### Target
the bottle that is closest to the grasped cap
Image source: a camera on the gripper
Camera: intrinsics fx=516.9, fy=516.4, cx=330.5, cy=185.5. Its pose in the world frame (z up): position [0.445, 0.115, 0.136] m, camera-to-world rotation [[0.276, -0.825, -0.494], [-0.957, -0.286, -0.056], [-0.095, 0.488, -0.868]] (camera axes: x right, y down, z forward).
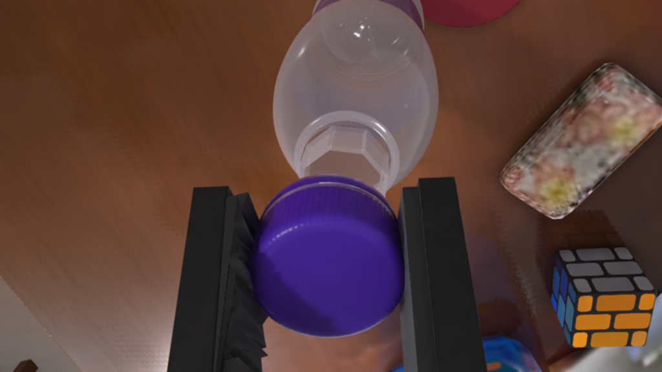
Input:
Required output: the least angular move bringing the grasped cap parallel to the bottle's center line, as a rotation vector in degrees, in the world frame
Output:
[-5, -1, 0]

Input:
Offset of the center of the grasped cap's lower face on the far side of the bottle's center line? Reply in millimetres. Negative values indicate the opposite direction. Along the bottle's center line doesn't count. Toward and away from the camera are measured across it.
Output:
-3.7

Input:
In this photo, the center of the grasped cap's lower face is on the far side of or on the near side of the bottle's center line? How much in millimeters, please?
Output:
Near side, 3.7 mm

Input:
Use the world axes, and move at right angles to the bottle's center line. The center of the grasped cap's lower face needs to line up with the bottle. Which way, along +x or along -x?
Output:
-x

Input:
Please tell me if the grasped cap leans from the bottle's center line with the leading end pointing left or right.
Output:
Left

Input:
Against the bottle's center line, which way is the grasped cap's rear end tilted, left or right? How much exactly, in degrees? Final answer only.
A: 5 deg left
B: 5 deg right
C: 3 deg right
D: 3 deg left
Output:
B

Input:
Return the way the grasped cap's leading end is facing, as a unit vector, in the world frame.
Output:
[-0.02, 0.09, -1.00]
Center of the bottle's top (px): [342, 186]
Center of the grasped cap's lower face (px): [328, 233]
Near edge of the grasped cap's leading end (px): [338, 173]
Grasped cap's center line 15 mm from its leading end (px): [328, 279]
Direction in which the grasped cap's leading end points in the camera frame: [0.00, -0.50, 0.87]
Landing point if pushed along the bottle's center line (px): [339, 173]
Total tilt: 5 deg
